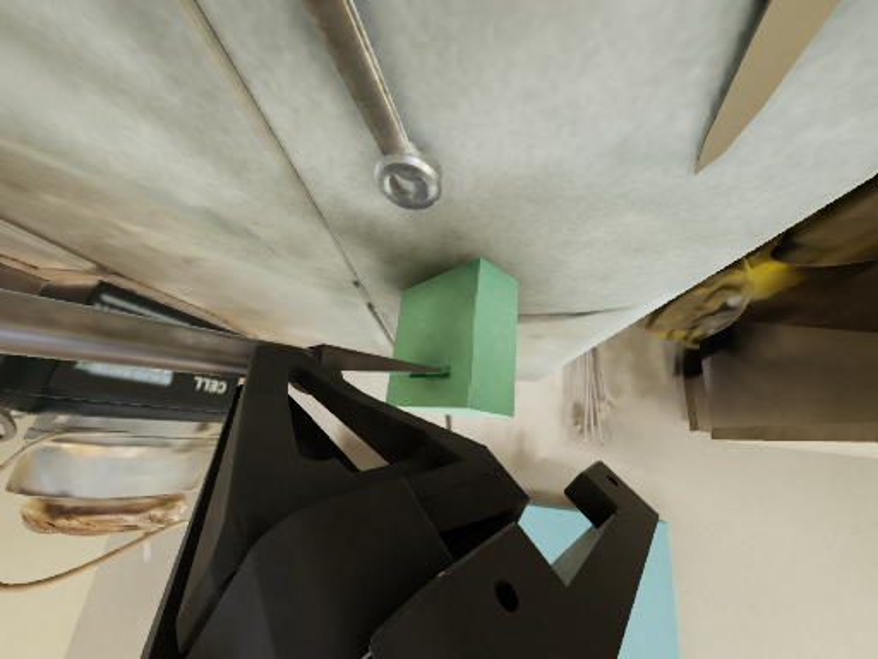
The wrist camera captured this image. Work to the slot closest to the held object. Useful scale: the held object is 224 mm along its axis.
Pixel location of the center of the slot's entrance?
[428, 373]
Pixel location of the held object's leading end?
[419, 372]
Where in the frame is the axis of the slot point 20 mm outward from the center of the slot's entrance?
[396, 365]
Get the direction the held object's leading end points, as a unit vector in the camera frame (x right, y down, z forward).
[0.69, 0.20, 0.70]
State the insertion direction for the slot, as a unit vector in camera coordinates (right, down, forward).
[0.75, 0.28, 0.61]
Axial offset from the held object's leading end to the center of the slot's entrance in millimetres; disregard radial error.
3.2 mm
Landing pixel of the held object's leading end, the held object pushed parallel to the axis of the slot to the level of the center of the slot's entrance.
[424, 373]
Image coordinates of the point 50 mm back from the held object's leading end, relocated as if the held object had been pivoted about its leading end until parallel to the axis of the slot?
[326, 348]
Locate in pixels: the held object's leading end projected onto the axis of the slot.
[423, 372]
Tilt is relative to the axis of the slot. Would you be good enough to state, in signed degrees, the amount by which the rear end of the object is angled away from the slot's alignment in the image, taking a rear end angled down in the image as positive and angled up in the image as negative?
+4°
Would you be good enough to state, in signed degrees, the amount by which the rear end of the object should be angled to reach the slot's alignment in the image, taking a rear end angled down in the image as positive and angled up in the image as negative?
-4°
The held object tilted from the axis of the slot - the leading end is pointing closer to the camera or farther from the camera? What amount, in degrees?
farther, 6°
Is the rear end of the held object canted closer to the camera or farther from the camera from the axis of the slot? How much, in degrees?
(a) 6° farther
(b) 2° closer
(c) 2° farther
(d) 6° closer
d
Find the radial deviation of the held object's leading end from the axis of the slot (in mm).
3.9 mm
